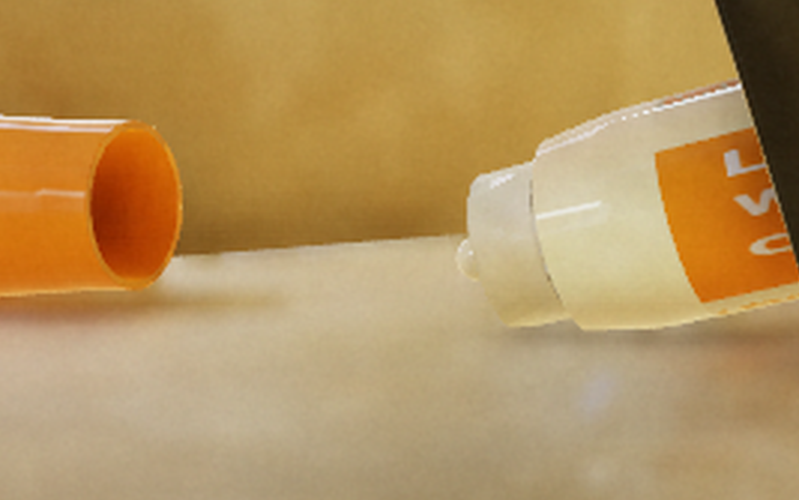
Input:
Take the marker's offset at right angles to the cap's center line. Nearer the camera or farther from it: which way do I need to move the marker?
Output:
Farther from it.
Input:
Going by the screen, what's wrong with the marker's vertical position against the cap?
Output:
It's low
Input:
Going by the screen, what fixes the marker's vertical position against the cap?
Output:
Bring it higher
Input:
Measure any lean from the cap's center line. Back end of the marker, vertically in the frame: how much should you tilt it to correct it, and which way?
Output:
13°, down
